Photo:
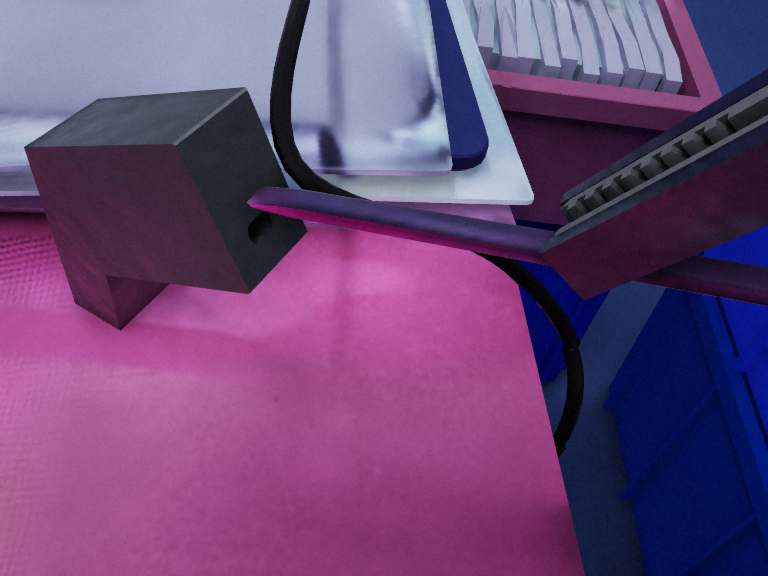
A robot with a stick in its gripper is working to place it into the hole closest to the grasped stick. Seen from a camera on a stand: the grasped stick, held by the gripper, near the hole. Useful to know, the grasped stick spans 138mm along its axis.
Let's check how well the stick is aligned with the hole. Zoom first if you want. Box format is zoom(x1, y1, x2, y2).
zoom(180, 110, 350, 280)
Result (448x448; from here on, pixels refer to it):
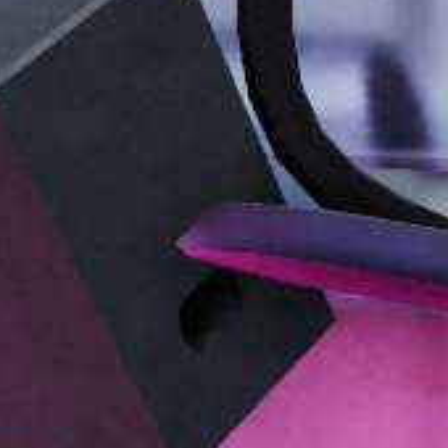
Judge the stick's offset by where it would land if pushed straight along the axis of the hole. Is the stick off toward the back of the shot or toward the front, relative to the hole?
Toward the front
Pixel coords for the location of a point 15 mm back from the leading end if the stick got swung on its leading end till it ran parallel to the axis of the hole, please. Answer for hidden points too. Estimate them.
(329, 231)
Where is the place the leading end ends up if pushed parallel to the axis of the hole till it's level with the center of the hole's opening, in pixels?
(179, 226)
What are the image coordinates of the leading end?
(195, 226)
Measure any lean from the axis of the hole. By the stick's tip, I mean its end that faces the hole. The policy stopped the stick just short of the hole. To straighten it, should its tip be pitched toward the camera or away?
Its tip should be pitched away from the camera.
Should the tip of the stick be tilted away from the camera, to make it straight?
Yes
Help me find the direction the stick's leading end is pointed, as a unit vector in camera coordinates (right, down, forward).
[-0.90, -0.19, 0.39]
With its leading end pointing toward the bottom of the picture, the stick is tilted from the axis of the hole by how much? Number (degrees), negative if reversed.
-6
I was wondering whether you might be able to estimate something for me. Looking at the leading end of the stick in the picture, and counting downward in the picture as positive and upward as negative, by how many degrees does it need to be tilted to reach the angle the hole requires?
+6°
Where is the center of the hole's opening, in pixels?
(211, 309)
